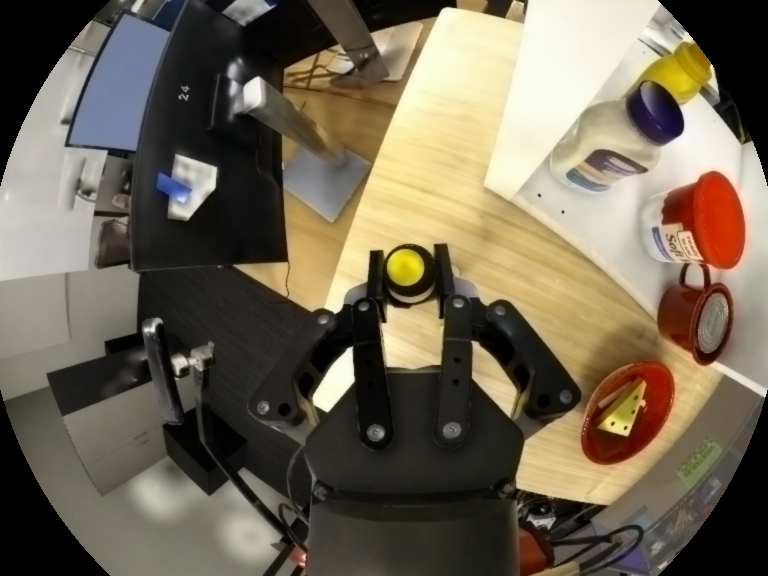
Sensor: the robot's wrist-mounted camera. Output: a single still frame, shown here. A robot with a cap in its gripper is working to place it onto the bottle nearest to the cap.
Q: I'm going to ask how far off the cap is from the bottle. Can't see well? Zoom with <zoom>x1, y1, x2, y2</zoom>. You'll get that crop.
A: <zoom>350, 230, 470, 350</zoom>
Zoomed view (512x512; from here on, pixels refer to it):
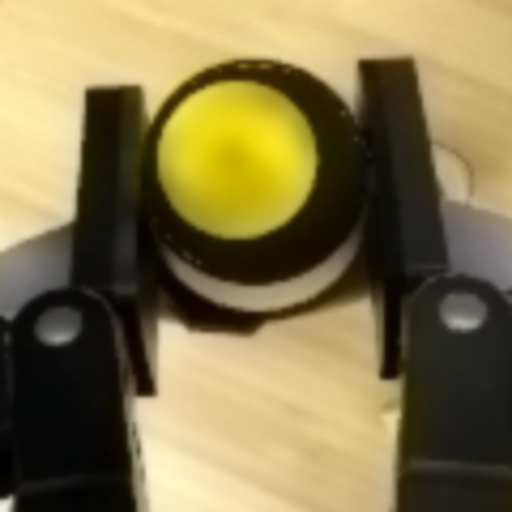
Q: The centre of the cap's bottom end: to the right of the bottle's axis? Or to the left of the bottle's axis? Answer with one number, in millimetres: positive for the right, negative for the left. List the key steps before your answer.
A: Leading end at [258, 198], bottle at [222, 256]
Gap along the axis ≈ 12.2 mm
Pushed straight on, it lands at [271, 193]
Its miss has a component of 48.2 px to the right
Scale that way ≈ 6.36 px/mm
Offset = 48.2 / 6.36 = 7.6 mm
Answer: 7.6
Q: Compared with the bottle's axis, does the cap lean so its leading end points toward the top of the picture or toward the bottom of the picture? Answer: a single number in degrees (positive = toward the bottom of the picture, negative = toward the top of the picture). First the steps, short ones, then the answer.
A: Leading end at [258, 198]
20 mm back along its center line: [255, 176]
If it were straight, that would be at [231, 209]
The difference has a component of 32.6 px toward the top of the picture
At about 7.88 px/mm, that's 32.6 / 7.88 = 4.1 mm
Its rear end leans asin(4.1 / 20) = 12° that way, so its leading end points toward the bottom of the picture
Answer: 12
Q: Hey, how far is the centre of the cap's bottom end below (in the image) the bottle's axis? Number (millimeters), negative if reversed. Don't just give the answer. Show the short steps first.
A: Leading end at [258, 198], bottle at [222, 256]
Gap along the axis ≈ 12.2 mm
Pushed straight on, it lands at [271, 193]
Its miss has a component of 64.5 px toward the top of the picture
Scale that way ≈ 6.44 px/mm
Offset = 64.5 / 6.44 = 10.0 mm
Answer: -10.0
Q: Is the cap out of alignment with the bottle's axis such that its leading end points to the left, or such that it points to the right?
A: left
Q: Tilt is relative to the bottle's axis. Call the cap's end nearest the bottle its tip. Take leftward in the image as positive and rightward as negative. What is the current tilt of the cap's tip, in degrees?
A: 8°
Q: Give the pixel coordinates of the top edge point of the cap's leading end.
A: [259, 90]
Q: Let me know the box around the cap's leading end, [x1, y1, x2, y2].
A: [147, 90, 369, 310]
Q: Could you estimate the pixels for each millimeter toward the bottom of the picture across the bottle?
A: 6.4
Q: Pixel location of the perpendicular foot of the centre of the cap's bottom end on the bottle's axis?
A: [206, 266]
